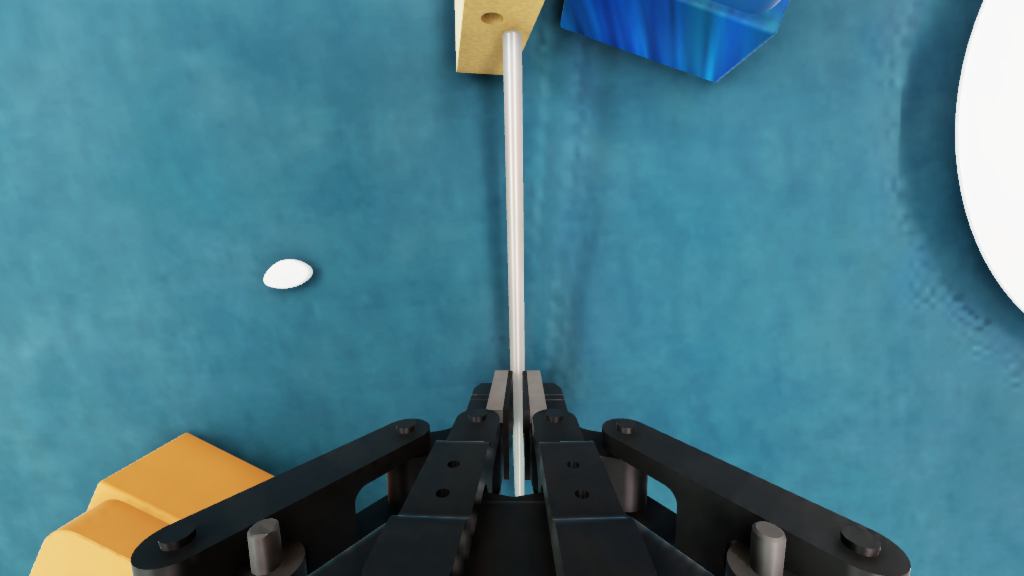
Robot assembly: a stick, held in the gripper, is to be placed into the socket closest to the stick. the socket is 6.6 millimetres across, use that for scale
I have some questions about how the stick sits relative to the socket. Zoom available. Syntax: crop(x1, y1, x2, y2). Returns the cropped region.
crop(440, 0, 590, 150)
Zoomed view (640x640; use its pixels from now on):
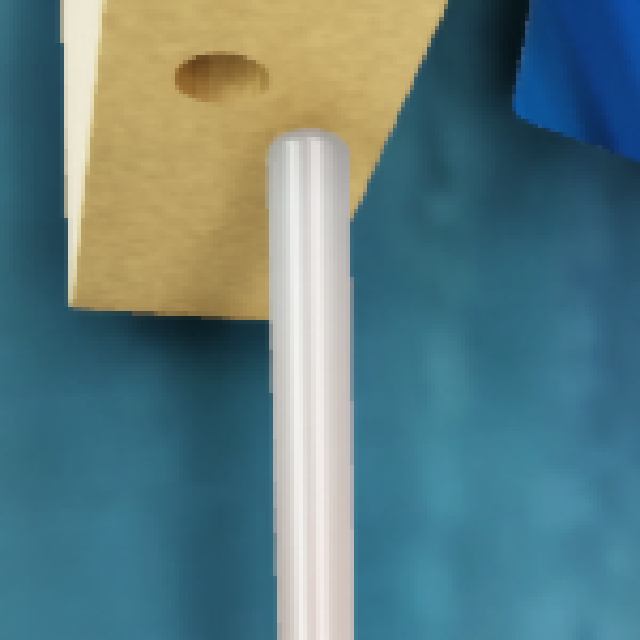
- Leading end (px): [307, 139]
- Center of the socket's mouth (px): [222, 79]
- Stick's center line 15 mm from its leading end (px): [311, 369]
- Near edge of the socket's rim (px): [220, 52]
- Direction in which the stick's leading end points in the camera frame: [-0.02, -0.97, -0.25]
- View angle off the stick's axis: 73°
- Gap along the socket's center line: 2 mm
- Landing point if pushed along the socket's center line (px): [307, 109]
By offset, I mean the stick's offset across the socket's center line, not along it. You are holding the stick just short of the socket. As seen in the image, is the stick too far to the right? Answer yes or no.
Yes
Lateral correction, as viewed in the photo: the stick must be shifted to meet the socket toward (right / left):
Left
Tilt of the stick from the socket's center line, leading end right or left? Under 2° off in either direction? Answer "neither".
neither
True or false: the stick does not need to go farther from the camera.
True
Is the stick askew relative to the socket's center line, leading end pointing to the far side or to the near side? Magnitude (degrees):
8° to the near side
